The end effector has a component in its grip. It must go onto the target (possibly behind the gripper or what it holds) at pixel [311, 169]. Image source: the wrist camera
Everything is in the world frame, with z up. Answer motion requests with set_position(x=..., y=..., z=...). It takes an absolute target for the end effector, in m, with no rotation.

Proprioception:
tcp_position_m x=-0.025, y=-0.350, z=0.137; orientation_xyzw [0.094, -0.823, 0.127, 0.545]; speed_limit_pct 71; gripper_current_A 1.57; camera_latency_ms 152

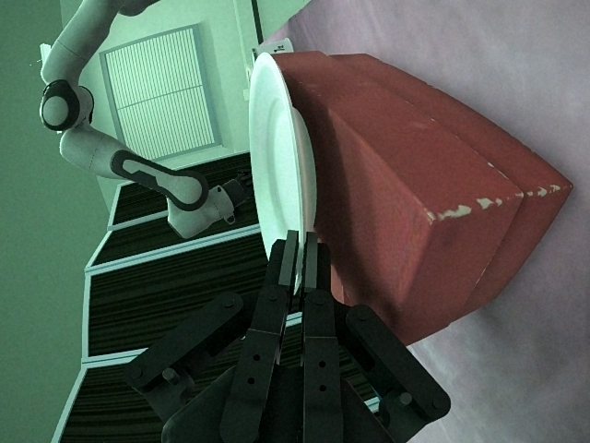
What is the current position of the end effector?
x=-0.025, y=-0.350, z=0.137
